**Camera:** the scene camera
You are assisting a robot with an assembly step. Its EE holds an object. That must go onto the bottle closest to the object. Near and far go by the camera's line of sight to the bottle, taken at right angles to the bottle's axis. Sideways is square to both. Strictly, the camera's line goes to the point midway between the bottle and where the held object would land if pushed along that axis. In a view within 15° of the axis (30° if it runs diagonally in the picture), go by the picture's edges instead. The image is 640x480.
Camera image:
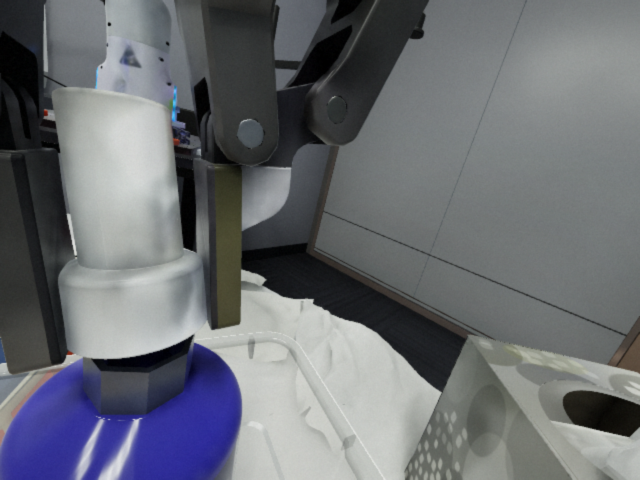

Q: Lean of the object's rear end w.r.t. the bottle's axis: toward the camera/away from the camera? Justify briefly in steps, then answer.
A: If it were straight, the object would be seen about 54° from end-on
It's seen about 64° from end-on
Its rear end leans 64 - 54 = 10° away from the camera, so its lower end points toward the camera
So: Away
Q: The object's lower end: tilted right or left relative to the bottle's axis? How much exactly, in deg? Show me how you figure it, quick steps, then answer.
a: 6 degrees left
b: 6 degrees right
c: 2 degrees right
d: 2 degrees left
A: Lower end at (143, 323)
30 mm back along its center line: (133, 193)
If it were straight, that would be at (151, 198)
The difference has a component of 18.9 px left
At about 5.72 px/mm, that's 18.9 / 5.72 = 3.3 mm
Its rear end leans asin(3.3 / 30) = 6° that way, so its lower end points right
So: b
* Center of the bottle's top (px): (144, 337)
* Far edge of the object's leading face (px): (146, 300)
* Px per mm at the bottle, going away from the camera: 2.7
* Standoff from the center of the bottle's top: 4.5 mm
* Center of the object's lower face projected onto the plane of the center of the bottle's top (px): (143, 339)
